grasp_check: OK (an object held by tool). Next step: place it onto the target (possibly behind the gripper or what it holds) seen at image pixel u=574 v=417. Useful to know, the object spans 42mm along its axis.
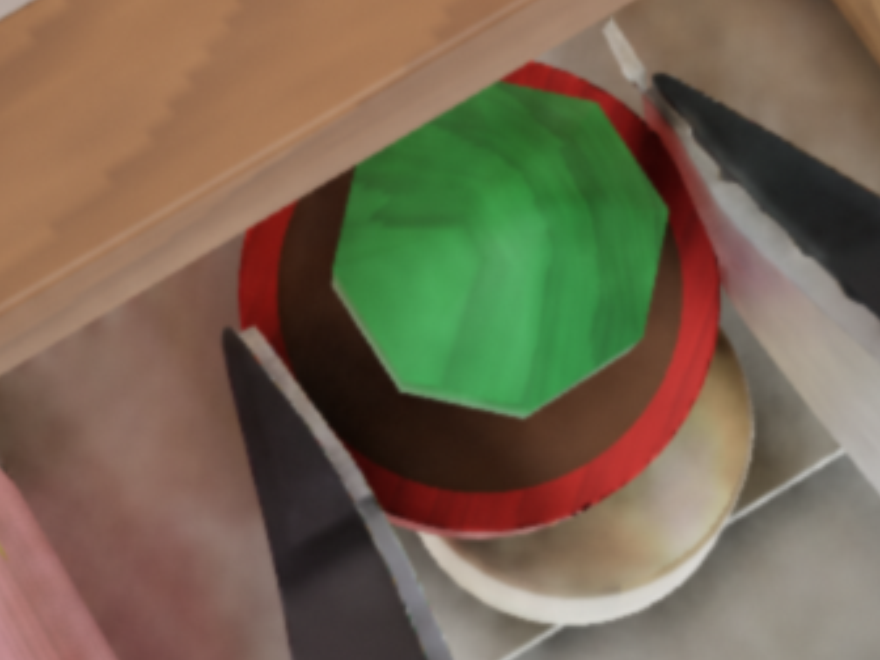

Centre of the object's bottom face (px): [472, 307]
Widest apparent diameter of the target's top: 355 px
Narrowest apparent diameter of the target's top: 341 px
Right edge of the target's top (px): [753, 415]
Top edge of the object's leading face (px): [471, 81]
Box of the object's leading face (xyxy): [242, 82, 701, 538]
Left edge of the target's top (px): [396, 418]
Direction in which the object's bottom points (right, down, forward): [-0.02, 0.15, 0.99]

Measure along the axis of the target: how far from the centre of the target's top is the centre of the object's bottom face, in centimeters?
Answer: Hard to tell when looking along the axis: roughly 0.00 to 1.20 cm. A look from the side would settle it.
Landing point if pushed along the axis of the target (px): [472, 322]

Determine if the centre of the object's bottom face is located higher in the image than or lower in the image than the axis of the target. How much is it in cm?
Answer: Higher, 0.82 cm

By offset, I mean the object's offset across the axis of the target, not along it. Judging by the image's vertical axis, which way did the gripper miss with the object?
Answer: Up

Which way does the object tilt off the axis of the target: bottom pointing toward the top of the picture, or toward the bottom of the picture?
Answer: Up
